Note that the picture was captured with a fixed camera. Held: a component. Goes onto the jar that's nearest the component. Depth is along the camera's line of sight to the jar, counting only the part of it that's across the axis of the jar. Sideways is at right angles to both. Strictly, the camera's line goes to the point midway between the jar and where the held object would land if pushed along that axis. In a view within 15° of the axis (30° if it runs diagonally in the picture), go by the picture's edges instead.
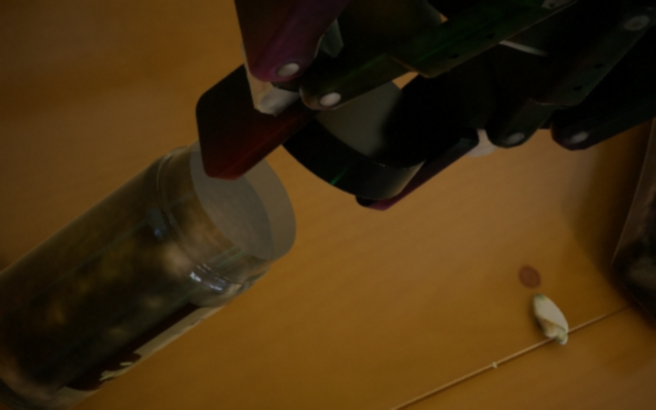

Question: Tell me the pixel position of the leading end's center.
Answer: (330, 132)
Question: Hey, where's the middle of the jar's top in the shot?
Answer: (243, 195)
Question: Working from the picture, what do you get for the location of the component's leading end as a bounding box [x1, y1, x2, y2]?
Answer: [254, 67, 404, 200]
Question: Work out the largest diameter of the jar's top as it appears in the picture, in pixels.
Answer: 146
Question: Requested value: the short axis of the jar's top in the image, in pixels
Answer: 80
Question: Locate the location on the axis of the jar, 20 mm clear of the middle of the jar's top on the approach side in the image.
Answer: (301, 155)
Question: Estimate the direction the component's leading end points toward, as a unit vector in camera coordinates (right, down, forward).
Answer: [-0.56, 0.67, 0.48]
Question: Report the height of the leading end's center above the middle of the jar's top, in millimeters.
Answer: 31.5
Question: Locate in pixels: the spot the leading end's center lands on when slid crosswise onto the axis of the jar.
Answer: (334, 131)
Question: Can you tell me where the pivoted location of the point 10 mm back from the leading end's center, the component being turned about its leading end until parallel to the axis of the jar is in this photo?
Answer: (360, 111)
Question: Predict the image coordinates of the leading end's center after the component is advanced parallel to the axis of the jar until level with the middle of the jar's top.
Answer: (239, 196)
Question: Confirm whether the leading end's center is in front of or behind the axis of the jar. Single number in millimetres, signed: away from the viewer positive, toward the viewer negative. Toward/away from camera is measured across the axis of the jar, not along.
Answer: -1.9
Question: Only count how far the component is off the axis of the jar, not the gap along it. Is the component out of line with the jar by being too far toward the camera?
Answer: Yes
